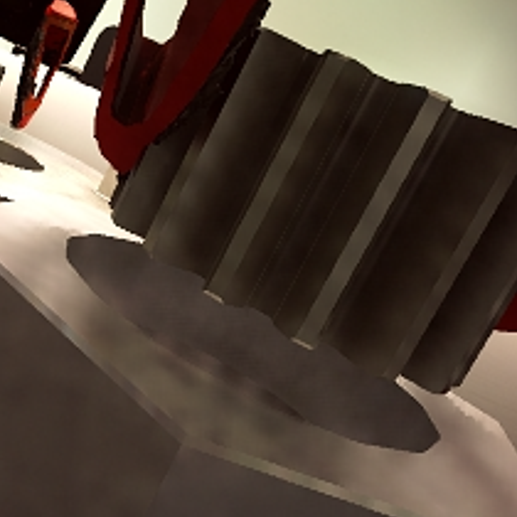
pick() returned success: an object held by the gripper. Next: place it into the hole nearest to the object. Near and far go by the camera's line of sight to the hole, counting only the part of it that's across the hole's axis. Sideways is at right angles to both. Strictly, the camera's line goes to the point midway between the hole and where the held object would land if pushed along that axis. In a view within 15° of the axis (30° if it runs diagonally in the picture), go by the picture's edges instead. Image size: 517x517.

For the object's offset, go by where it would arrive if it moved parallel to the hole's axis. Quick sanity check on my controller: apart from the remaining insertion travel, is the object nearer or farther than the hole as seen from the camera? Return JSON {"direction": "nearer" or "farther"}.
{"direction": "farther"}
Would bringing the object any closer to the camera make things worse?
No
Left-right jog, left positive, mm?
0.9 mm
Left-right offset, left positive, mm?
-0.9 mm
